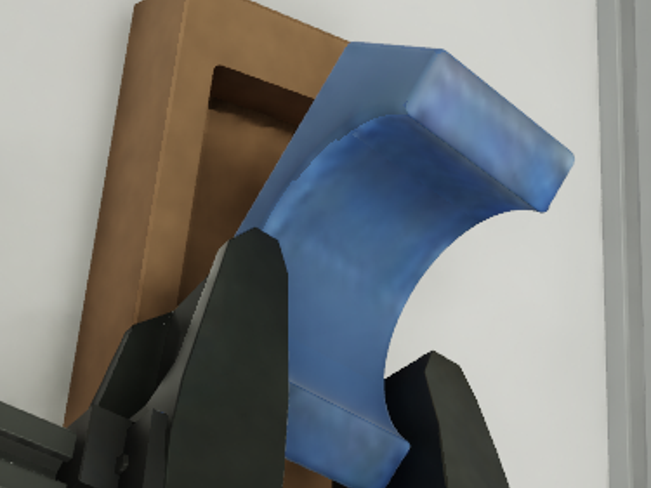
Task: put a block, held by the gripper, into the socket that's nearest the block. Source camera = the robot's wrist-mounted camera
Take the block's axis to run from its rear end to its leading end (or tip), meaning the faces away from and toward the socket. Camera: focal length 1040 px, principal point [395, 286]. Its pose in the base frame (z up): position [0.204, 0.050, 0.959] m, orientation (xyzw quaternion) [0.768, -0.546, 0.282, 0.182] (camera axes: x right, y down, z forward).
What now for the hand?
Swing the block's rear end 14.5° up in the image and 11.8° away from the camera, pivoting on its leading end. Turn it 15.4° counterclockwise, as seen from its rear end. Shift the block 1 mm down in the image. Then slide it straight in.

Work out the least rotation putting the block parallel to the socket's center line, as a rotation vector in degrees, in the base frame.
[4, 18, 0]

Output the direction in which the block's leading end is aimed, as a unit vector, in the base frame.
[0.31, -0.07, -0.95]

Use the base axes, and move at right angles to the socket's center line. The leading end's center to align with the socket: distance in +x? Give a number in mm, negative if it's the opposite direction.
-1

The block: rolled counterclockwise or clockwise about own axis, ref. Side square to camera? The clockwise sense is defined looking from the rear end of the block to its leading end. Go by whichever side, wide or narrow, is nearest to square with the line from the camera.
clockwise
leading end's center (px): [323, 244]
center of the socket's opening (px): [264, 254]
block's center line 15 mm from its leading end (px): [363, 264]
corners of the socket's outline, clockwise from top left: [214, 62], [355, 113], [311, 435], [158, 418]
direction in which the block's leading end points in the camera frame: [-0.47, -0.24, 0.85]
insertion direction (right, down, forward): [-0.63, 0.03, 0.77]
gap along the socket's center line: 18 mm
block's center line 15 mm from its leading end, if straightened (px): [379, 238]
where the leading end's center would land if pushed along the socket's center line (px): [265, 250]
